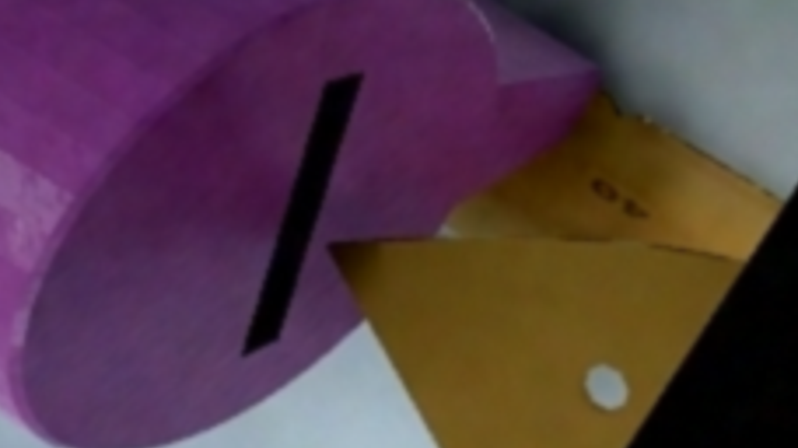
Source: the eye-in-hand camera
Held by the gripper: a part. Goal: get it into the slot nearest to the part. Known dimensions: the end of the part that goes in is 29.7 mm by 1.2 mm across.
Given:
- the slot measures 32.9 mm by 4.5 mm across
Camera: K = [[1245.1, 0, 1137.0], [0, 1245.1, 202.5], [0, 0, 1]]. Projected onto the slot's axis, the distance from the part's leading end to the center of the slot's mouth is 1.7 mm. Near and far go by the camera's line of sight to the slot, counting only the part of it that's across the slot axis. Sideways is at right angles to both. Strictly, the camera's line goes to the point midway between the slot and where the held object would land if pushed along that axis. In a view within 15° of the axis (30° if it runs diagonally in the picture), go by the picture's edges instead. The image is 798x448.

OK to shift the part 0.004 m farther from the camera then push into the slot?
Not yet. That move goes the wrong way. Twist the part 8 degrees counterclockwise, as seen from its tail end. Shift the part 0.004 m closer to the camera. Then push it straight in.
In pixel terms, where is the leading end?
[329, 242]
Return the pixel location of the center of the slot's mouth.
[300, 220]
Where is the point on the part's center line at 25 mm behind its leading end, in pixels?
[546, 381]
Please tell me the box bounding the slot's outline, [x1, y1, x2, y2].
[239, 71, 364, 359]
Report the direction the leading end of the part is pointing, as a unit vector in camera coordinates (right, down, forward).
[-0.84, -0.54, -0.01]
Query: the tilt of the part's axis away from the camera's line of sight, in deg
64 degrees
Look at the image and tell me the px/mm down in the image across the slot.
11.4
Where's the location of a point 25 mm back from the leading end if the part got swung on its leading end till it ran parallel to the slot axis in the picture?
[547, 378]
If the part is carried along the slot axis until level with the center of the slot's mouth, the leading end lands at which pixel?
[315, 233]
